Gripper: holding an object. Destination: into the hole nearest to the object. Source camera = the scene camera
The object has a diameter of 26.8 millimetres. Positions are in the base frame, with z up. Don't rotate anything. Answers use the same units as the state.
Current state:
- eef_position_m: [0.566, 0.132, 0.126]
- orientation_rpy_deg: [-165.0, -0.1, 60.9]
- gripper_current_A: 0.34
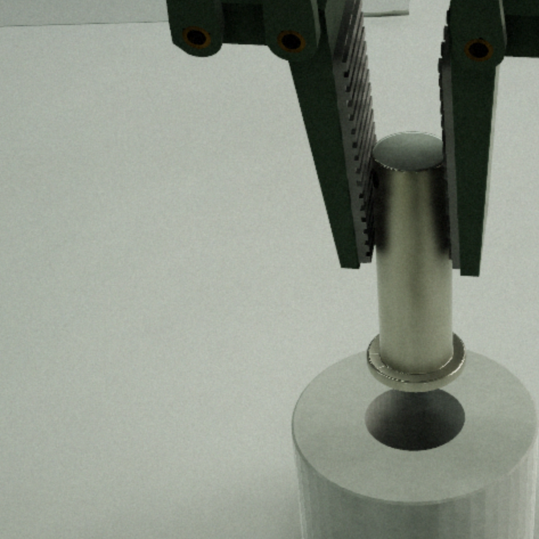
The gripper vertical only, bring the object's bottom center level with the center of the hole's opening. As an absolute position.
[0.566, 0.132, 0.096]
